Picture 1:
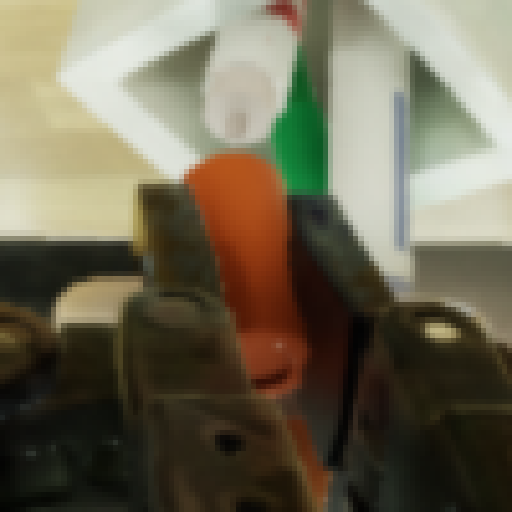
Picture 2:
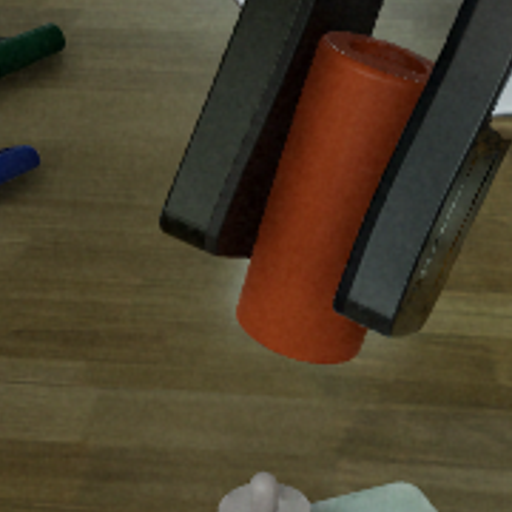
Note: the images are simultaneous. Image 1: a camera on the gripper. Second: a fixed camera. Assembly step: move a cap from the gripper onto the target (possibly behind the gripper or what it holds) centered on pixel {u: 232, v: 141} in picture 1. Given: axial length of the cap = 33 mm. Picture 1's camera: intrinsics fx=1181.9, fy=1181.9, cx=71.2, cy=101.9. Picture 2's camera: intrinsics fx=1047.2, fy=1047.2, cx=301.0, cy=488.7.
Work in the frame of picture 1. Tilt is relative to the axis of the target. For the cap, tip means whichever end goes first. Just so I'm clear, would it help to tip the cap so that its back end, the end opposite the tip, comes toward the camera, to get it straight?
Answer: No
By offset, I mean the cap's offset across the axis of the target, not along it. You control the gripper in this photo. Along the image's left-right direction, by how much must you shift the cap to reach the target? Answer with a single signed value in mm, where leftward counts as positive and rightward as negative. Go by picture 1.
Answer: +0.9 mm
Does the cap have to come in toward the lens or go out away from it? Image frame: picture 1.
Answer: out
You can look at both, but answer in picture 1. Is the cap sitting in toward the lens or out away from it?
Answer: in
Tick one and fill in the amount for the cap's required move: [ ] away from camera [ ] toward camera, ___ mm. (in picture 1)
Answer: Away from camera, 9.3 mm
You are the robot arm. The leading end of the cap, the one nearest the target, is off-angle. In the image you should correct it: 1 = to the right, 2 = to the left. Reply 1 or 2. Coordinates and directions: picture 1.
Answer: 1
